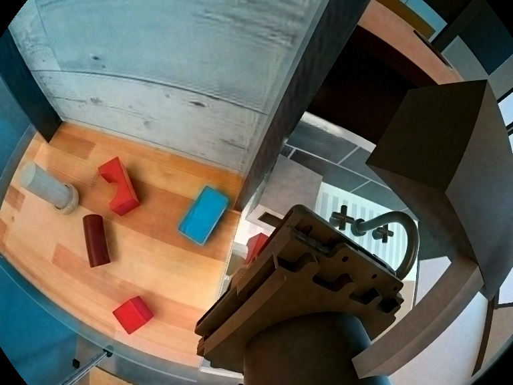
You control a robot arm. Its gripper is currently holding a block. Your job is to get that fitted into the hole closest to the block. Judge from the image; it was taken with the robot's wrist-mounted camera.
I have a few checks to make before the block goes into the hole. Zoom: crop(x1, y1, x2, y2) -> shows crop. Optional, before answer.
crop(240, 190, 340, 290)
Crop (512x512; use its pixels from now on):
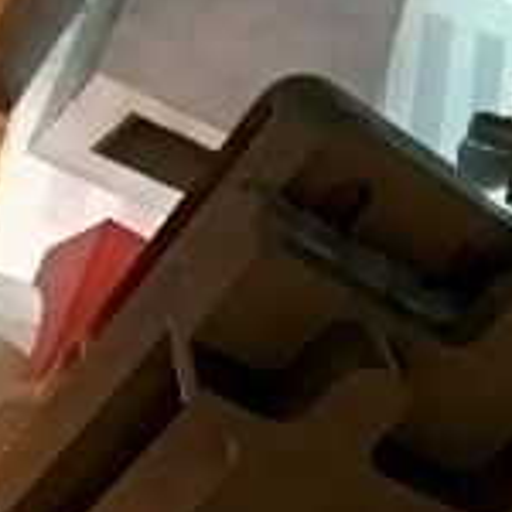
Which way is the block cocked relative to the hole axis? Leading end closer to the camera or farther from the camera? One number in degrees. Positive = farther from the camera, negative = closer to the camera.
9
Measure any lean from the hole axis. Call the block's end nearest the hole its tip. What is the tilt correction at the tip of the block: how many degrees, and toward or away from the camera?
9° toward the camera
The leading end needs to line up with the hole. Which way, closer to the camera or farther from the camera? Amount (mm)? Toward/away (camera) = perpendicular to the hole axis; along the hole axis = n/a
Unclear from this view: probably between 5 mm closer and 5 mm farther. I'd look again from closer, or from another side.
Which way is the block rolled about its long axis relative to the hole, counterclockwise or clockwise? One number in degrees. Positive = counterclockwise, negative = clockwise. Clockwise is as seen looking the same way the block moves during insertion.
-9
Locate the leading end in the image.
(140, 267)
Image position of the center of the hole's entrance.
(187, 168)
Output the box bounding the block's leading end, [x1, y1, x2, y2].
[46, 214, 240, 311]
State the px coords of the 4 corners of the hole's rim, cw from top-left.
(97, 152), (138, 117), (288, 186), (229, 212)
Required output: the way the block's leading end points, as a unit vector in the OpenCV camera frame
[0.36, -0.76, 0.54]
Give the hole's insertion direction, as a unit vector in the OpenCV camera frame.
[0.37, -0.84, 0.40]
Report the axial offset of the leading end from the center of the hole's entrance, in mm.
22 mm
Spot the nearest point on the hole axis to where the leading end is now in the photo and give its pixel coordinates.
(148, 270)
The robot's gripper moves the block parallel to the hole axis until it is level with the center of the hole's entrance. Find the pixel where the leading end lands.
(179, 166)
